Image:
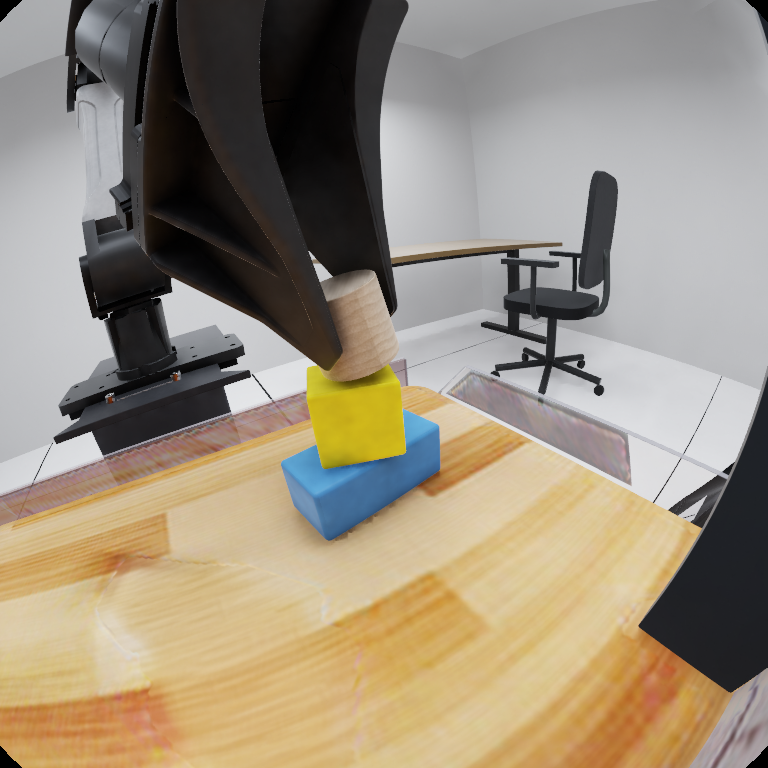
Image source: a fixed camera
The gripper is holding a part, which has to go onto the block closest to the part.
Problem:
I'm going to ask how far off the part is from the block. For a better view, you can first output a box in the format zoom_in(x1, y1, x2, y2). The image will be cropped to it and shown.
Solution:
zoom_in(220, 200, 440, 420)
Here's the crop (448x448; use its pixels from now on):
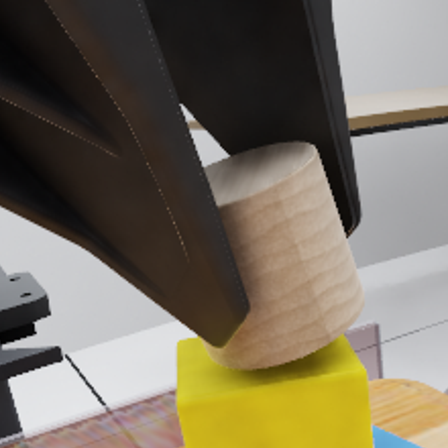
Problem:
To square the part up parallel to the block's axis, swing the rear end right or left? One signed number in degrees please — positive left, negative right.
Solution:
-12.5
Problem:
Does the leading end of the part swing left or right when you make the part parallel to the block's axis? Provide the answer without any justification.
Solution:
left
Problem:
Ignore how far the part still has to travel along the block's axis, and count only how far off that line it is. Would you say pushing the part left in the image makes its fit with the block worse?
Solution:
No
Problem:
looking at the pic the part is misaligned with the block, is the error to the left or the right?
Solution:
to the right
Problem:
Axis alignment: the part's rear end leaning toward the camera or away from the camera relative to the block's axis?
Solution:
toward
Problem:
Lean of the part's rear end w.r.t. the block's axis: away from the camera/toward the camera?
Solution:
toward
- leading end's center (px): (285, 321)
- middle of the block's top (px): (262, 351)
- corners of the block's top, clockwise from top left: (174, 338), (332, 311), (368, 368), (174, 402)
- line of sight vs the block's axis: 68.2°
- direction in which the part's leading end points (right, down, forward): [0.30, 0.80, 0.51]
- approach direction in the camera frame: [0.10, 0.91, 0.41]
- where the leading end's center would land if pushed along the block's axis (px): (288, 348)
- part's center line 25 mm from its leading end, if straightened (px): (268, 186)
